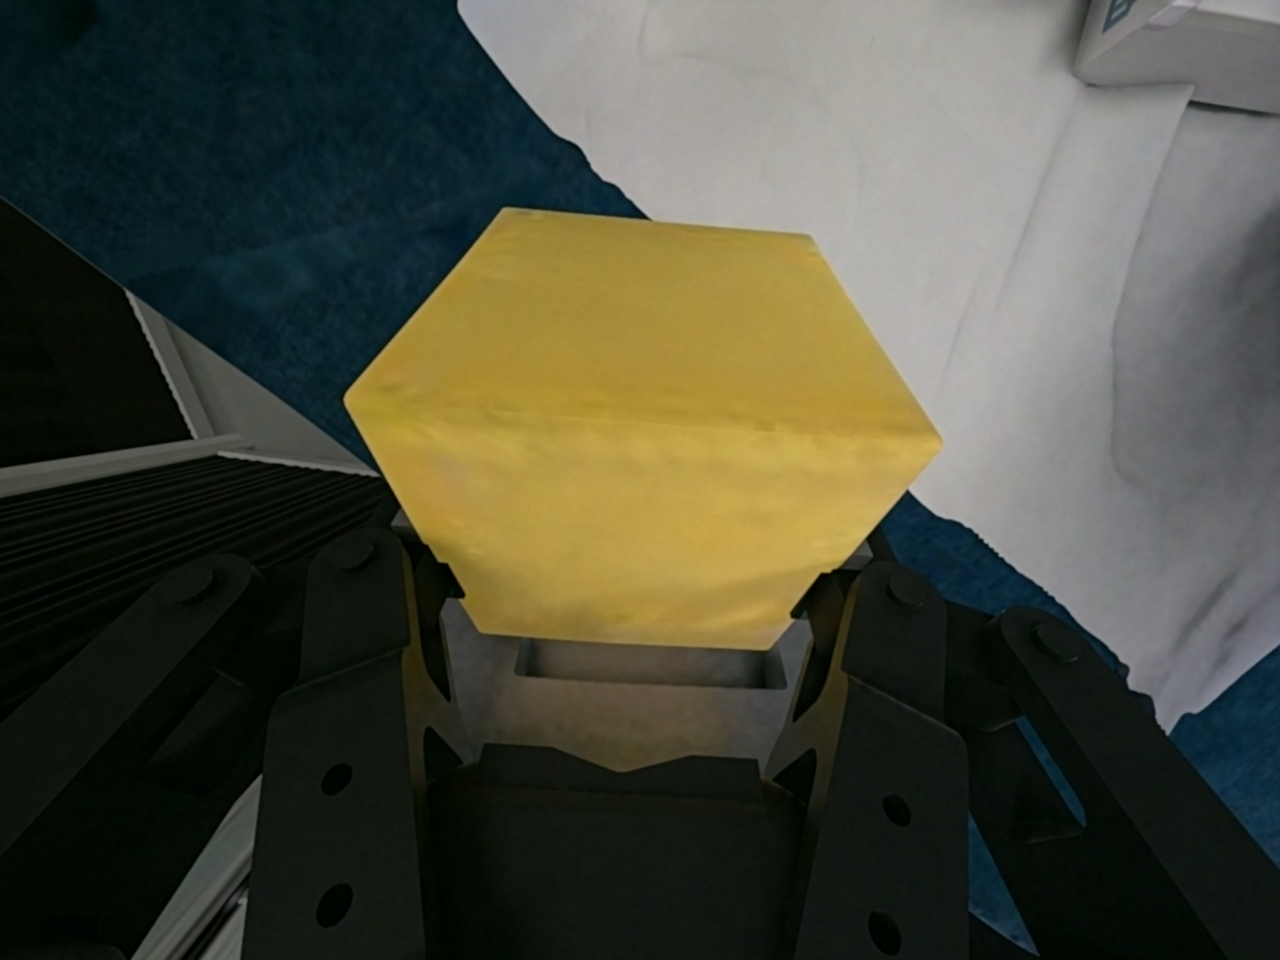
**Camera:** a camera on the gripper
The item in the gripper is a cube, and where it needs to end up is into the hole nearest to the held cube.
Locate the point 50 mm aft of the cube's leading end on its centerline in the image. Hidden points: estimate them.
[645, 386]
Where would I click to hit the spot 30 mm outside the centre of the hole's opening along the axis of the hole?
[661, 509]
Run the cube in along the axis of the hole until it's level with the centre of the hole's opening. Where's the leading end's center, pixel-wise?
[628, 579]
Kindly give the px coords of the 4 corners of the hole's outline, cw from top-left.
[560, 489], [744, 502], [789, 693], [512, 676]
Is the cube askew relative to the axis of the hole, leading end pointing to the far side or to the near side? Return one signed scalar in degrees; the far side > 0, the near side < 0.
7.8
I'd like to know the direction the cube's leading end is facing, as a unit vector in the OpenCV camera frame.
[-0.07, 0.66, 0.75]
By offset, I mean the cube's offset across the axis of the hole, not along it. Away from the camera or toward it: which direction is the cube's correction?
Away from the camera.
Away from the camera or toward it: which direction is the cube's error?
Toward the camera.
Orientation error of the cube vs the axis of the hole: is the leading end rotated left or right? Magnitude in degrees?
left, 0.7°
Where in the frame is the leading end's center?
[632, 525]
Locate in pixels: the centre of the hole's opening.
[652, 571]
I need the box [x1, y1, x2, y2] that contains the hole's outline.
[512, 489, 789, 693]
